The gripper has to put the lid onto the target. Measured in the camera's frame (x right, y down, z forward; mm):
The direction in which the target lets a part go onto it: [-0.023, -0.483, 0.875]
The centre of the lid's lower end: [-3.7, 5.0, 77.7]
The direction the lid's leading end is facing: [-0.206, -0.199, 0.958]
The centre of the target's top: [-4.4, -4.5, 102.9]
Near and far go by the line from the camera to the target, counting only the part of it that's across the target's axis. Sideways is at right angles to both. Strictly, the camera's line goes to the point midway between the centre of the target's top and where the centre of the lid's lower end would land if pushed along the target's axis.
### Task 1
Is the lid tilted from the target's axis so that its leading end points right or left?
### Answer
left
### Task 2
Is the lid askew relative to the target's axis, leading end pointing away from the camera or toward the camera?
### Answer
away
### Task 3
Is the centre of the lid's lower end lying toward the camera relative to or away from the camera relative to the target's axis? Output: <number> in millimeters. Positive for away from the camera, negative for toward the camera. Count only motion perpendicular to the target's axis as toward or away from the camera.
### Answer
-3.8
